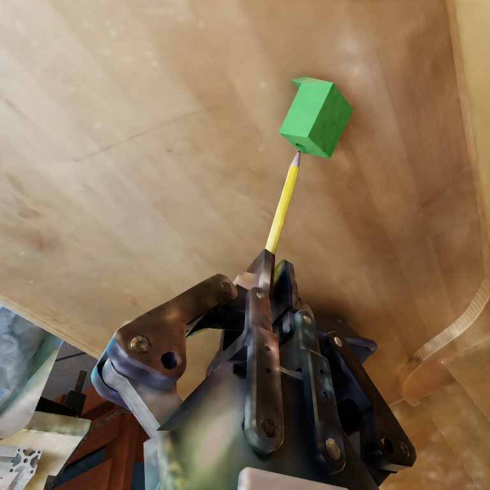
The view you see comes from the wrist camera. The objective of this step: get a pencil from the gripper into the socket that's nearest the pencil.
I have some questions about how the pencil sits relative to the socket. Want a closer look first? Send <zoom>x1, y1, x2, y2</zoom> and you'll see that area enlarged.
<zoom>240, 110, 340, 210</zoom>
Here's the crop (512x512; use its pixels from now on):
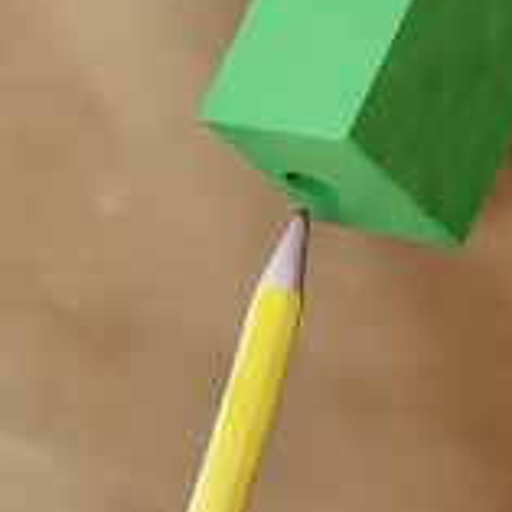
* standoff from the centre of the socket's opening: 2 mm
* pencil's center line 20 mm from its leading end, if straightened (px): [243, 339]
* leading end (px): [303, 211]

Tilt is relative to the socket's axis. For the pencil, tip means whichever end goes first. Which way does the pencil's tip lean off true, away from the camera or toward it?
Away

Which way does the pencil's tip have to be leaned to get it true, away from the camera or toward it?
Toward
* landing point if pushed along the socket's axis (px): [310, 197]
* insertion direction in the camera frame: [0.42, -0.90, -0.10]
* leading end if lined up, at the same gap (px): [304, 201]

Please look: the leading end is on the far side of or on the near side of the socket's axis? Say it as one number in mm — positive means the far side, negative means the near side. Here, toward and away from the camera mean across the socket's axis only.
5

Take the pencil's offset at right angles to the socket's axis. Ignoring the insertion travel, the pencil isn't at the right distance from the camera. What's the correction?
Bring it closer to the camera.

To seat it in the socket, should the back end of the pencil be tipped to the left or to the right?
left

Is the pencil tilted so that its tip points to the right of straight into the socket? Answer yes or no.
no
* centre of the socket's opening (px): [311, 186]
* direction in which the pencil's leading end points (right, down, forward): [0.30, -0.89, 0.33]
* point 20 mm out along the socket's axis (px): [249, 318]
